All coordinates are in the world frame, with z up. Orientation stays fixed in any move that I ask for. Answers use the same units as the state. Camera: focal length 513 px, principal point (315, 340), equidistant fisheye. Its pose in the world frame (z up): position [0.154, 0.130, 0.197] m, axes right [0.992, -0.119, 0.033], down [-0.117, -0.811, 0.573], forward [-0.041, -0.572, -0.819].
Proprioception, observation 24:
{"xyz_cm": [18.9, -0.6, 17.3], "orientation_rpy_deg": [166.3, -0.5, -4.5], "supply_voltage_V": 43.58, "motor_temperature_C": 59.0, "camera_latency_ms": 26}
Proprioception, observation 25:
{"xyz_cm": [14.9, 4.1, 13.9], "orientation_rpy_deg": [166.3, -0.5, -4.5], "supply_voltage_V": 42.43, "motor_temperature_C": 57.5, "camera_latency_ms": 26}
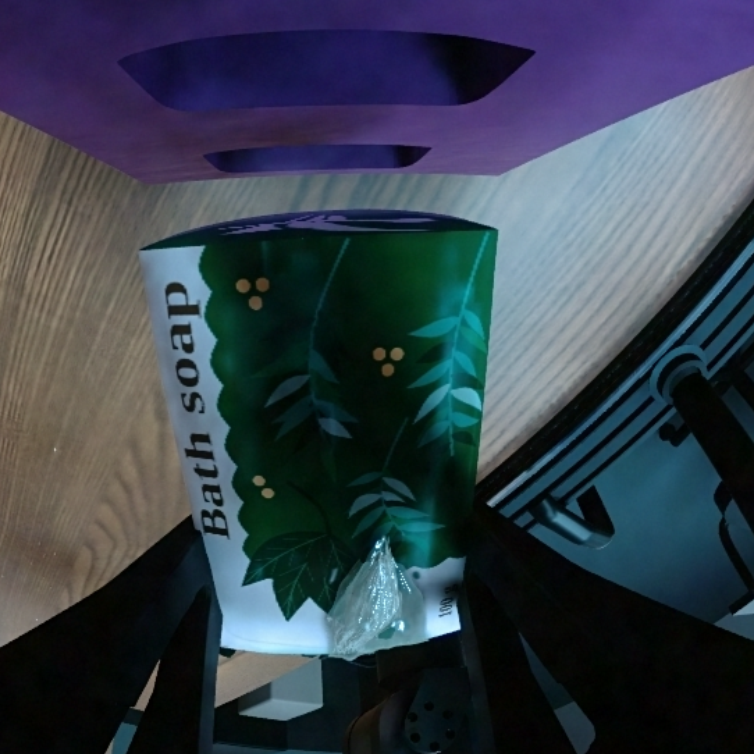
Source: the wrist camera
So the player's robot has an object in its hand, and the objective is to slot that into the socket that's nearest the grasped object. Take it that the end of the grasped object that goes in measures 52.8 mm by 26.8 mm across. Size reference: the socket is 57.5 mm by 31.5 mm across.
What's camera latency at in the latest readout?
26 ms
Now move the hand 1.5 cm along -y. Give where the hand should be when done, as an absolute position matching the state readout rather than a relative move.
[14.9, 2.6, 13.9]
